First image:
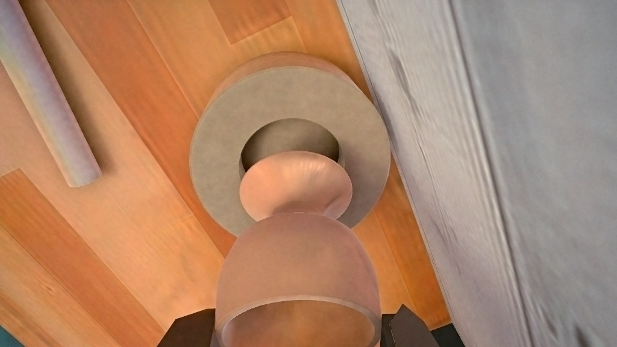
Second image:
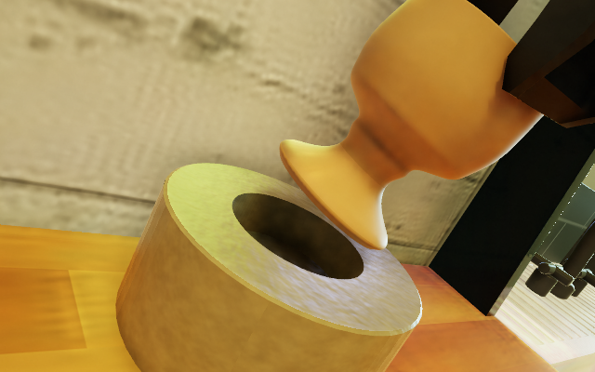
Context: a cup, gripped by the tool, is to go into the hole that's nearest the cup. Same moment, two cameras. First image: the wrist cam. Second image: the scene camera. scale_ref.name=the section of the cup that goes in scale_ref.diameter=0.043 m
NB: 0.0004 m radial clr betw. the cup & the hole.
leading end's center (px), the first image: (296, 190)
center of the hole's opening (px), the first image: (292, 168)
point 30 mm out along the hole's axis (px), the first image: (297, 206)
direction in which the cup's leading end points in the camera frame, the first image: [-0.04, -0.68, 0.73]
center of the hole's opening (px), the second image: (299, 232)
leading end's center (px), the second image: (328, 198)
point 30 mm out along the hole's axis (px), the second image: (347, 144)
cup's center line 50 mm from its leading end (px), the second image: (459, 72)
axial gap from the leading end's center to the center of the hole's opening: 13 mm
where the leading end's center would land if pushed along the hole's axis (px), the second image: (308, 234)
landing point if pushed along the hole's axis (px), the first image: (294, 175)
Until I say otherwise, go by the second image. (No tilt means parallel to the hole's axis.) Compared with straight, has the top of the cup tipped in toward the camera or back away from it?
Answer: It has tipped 4 degrees back away from the camera.
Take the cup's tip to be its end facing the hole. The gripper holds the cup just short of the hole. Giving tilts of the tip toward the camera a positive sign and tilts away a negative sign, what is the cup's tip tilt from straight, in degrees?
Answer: +4°
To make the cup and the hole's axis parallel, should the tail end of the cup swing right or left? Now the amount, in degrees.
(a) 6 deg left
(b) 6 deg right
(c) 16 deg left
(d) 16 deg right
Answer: c
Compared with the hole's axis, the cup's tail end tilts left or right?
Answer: right
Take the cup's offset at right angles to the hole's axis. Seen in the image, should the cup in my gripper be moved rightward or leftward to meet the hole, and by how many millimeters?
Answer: Leftward, 3 mm
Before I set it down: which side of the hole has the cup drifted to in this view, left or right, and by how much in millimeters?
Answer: Right, 3 millimeters
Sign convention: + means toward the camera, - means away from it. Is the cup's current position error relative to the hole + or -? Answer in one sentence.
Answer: The error is -.
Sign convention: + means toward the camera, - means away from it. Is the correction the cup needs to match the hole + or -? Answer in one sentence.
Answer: The correction is +.
